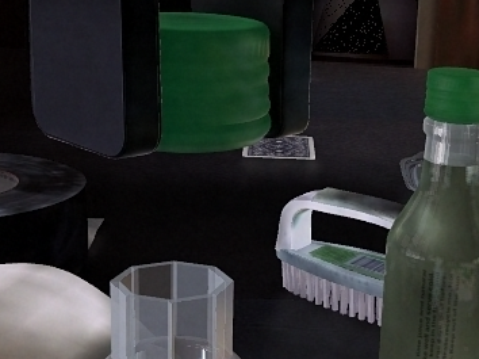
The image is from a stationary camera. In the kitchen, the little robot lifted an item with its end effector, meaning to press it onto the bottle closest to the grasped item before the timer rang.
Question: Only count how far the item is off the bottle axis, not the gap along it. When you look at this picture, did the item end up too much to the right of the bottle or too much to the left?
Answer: right

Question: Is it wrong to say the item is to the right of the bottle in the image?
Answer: No

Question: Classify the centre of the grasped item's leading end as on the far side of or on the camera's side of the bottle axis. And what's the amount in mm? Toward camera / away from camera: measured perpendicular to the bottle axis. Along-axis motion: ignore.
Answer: Camera's side, 7.2 mm

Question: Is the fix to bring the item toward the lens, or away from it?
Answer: Away from the lens, 7.2 mm.

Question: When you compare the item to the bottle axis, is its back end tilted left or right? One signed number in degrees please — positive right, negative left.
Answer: -1

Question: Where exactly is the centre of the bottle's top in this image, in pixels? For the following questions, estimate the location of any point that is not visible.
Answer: [172, 280]

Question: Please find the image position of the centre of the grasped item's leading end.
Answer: [188, 136]

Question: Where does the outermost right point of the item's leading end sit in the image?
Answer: [268, 137]

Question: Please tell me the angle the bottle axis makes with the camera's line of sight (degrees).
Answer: 70 deg

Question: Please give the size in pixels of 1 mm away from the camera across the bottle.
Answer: 2.1

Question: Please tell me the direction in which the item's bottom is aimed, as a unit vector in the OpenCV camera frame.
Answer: [-0.06, 0.95, 0.30]

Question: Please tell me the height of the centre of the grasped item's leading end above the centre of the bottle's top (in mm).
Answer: 26.7 mm

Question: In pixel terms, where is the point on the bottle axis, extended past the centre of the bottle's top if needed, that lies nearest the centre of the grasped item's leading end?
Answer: [172, 126]

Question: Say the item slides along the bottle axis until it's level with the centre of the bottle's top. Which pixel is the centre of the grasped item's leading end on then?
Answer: [187, 296]
